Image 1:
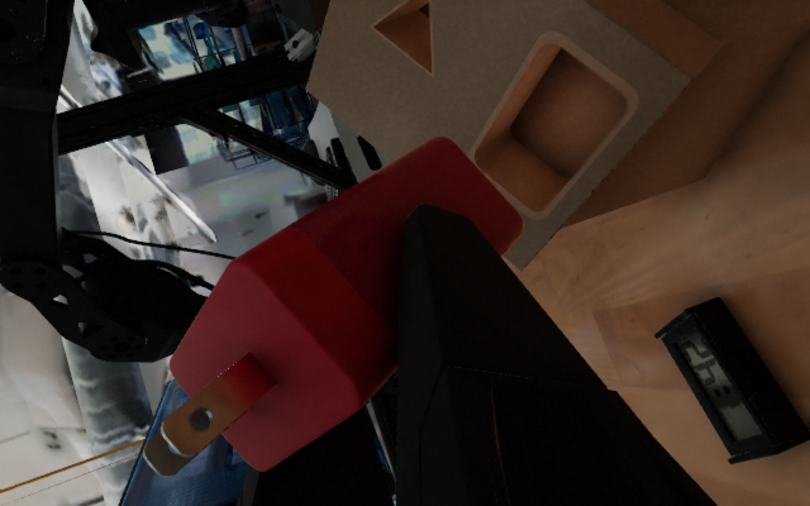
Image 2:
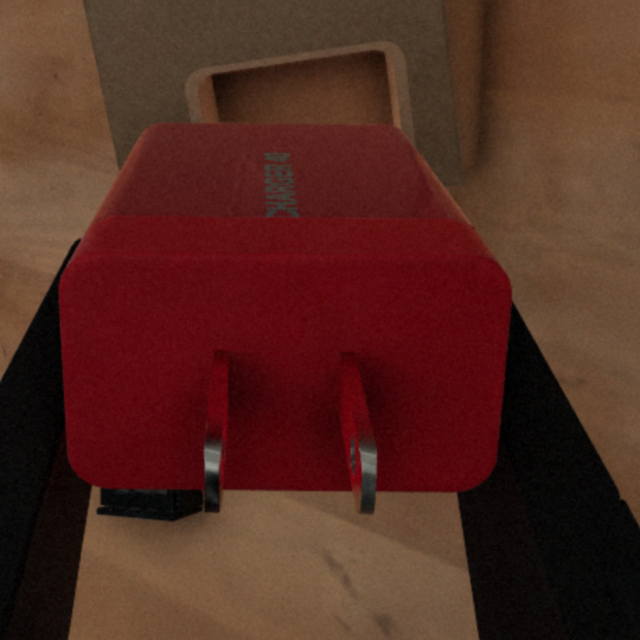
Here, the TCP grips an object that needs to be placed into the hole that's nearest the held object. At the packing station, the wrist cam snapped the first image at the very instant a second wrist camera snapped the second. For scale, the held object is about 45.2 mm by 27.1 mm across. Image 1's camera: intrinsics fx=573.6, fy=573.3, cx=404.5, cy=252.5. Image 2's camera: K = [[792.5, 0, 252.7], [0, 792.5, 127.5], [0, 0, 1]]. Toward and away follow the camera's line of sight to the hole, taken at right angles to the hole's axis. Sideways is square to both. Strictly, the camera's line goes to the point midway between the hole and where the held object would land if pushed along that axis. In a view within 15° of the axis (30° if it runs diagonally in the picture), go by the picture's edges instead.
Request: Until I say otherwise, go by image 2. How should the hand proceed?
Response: Tilt the object's tail end 4.1° left, pivoting on its leading end. Twist it 9.9° counterclockwise, as seen from its tail end. Move the object 4 mm right. Then guide it straight in.
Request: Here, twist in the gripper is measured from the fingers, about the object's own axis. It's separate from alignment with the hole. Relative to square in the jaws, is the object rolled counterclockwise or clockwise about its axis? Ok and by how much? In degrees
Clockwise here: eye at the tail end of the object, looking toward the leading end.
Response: Counterclockwise, 0.6°
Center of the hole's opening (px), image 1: (542, 134)
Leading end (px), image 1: (427, 233)
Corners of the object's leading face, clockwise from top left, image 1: (442, 125), (534, 225), (415, 319), (344, 239)
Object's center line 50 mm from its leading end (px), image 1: (271, 363)
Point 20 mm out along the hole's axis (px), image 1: (511, 161)
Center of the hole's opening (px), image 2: (300, 120)
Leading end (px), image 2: (273, 199)
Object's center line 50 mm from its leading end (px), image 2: (282, 352)
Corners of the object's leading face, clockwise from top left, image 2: (137, 120), (411, 123), (402, 275), (141, 272)
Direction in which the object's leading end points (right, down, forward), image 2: [0.00, -0.24, 0.97]
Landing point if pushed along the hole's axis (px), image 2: (285, 119)
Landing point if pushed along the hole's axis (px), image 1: (534, 141)
